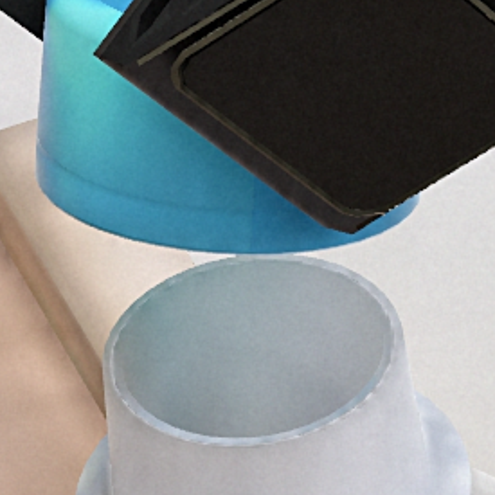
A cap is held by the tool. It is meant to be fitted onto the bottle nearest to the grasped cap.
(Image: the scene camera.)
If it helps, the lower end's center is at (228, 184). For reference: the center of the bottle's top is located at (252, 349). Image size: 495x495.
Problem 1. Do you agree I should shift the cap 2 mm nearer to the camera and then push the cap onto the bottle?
Not yet. Swing the cap's upper end 10.6° to the left and 17.1° nearer to the camera, pivoting on its lower end. Then make that move, and guide it straight on.
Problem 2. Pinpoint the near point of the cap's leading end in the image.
(249, 256)
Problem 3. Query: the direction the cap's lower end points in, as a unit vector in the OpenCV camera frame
[-0.07, 0.94, 0.34]
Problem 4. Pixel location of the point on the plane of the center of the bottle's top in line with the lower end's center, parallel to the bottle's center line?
(249, 334)
